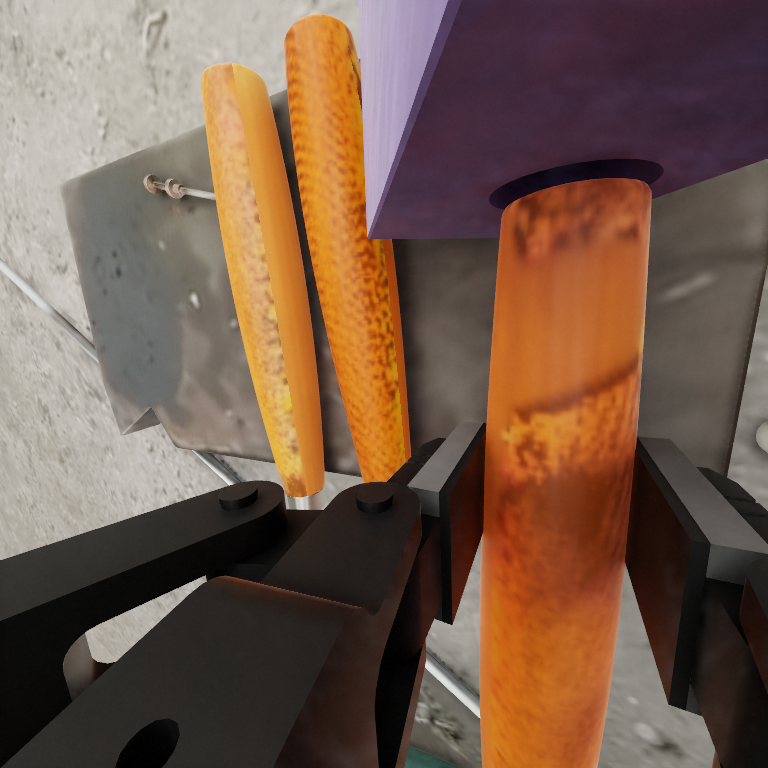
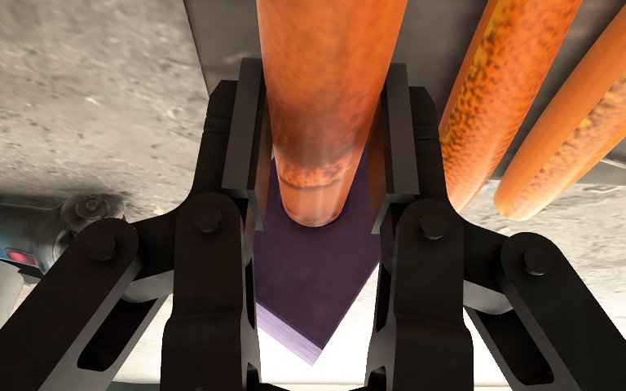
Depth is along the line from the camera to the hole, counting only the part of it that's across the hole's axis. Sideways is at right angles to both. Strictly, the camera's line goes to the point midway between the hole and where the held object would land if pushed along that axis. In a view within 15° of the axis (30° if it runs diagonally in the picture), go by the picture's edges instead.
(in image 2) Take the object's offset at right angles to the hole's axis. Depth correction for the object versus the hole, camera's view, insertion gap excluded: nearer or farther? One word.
farther
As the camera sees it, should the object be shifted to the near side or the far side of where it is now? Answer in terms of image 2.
the far side
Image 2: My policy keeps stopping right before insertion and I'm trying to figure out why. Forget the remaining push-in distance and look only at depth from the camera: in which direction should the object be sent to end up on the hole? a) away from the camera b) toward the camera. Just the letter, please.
a
